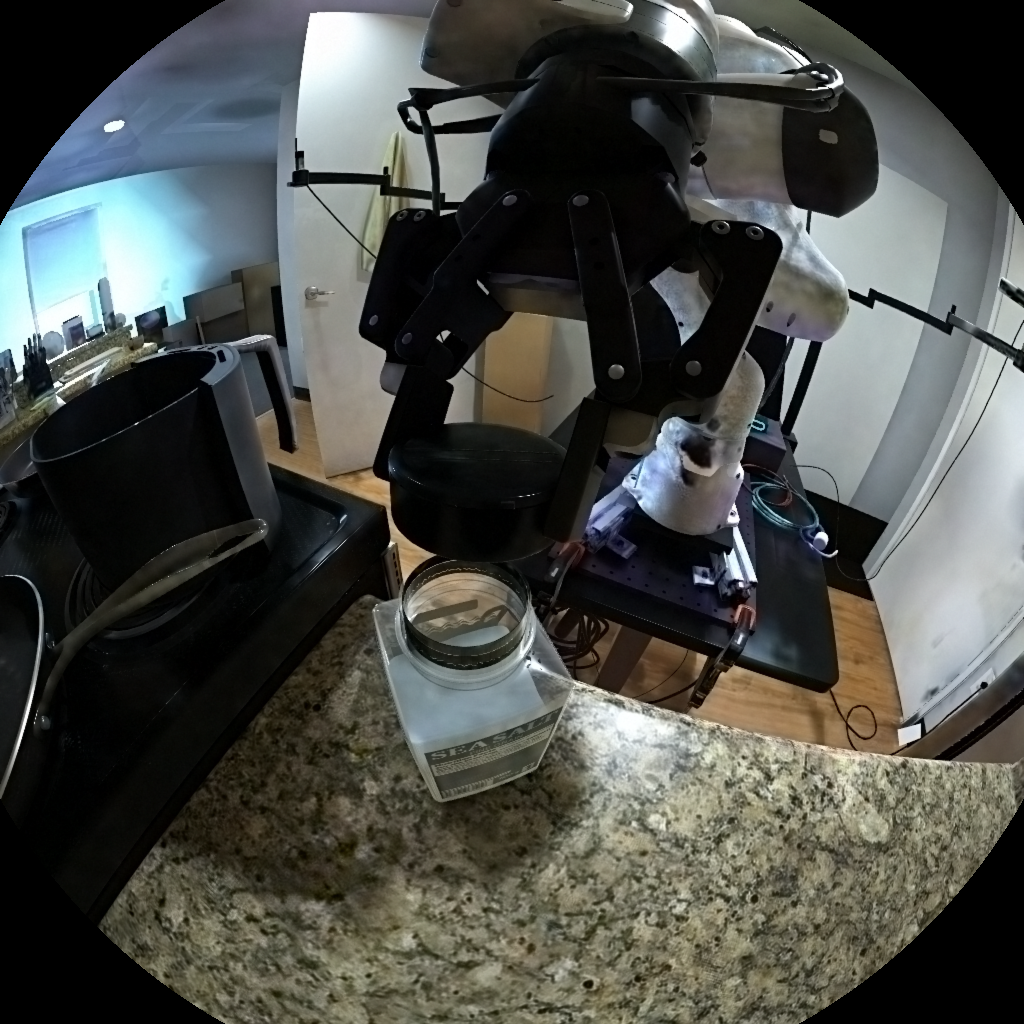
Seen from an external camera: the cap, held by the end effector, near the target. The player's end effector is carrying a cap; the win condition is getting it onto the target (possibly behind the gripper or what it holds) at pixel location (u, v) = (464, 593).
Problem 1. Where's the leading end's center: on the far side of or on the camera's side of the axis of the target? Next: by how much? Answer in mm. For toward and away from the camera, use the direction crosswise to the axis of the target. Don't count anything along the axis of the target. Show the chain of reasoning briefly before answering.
Leading end at [479, 508], target at [464, 593]
Gap along the axis ≈ 35.2 mm
Pushed straight on, it lands at [477, 583]
Its miss has a component of 10.0 px away from the camera
Scale that way ≈ 2.05 px/mm
Offset = 10.0 / 2.05 = 4.9 mm
Answer: Far side, 4.9 mm

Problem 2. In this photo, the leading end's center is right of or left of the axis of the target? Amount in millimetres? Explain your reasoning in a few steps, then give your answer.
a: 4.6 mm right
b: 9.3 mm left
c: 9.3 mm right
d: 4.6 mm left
Leading end at [479, 508], target at [464, 593]
Gap along the axis ≈ 35.2 mm
Pushed straight on, it lands at [477, 583]
Its miss has a component of 12.5 px right
Scale that way ≈ 2.73 px/mm
Offset = 12.5 / 2.73 = 4.6 mm
Answer: a

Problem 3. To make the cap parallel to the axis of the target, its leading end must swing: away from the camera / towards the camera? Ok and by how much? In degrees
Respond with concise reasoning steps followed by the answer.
If it were straight, the cap would be seen about 52° from end-on
It's seen about 59° from end-on
Its top leans 59 - 52 = 7° away from the camera, so its leading end points towards the camera
Answer: Away, 7°

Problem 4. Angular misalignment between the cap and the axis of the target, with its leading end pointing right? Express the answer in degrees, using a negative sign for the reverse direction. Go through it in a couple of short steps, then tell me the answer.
Leading end at [479, 508]
10 mm back along its center line: [481, 480]
If it were straight, that would be at [480, 482]
The difference has a component of 1.2 px right
At about 3.34 px/mm, that's 1.2 / 3.34 = 0.4 mm
Its top leans asin(0.4 / 10) = 2° that way, so its leading end points left
Answer: -2
